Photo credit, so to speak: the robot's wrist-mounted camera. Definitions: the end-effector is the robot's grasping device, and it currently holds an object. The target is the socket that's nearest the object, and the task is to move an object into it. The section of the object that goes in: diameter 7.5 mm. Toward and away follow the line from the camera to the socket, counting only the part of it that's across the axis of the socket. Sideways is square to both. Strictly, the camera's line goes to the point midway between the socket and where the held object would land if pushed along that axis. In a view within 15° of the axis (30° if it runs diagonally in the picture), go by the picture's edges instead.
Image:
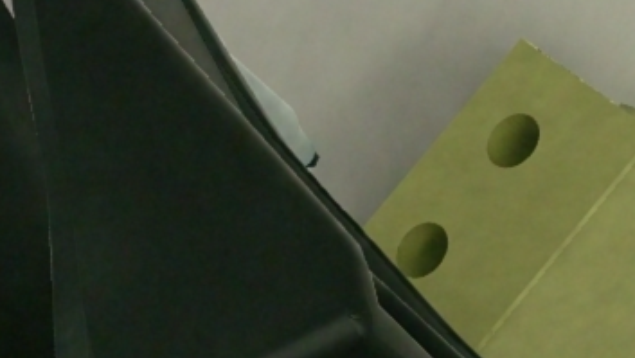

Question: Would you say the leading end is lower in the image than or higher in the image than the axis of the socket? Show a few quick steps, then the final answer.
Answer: Leading end at (313, 163), socket at (422, 250)
Gap along the axis ≈ 29.2 mm
Pushed straight in, it lands at (425, 247)
Its miss has a component of 4.6 px toward the top of the picture
Scale that way ≈ 6.61 px/mm
Offset = 4.6 / 6.61 = 0.7 mm
Final answer: higher
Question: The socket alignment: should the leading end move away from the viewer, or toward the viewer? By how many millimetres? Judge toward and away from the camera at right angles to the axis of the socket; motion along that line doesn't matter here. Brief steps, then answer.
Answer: Leading end at (313, 163), socket at (422, 250)
Gap along the axis ≈ 29.2 mm
Pushed straight in, it lands at (425, 247)
Its miss has a component of 1.2 px toward the viewer
Scale that way ≈ 4.92 px/mm
Offset = 1.2 / 4.92 = 0.2 mm
Final answer: away, 0.2 mm
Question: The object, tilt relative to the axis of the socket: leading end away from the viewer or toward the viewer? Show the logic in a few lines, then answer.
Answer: If it were straight, the object would be seen about 46° from end-on
It's seen about 34° from end-on
Its rear end leans 46 - 34 = 12° toward the viewer, so its leading end points away from the viewer
Final answer: away
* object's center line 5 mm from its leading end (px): (296, 150)
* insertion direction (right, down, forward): [0.47, 0.43, 0.77]
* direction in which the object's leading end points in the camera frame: [0.30, 0.35, 0.89]
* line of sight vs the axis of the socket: 42°
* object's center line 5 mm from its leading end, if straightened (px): (291, 147)
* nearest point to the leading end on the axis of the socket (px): (309, 166)
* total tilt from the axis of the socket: 12°
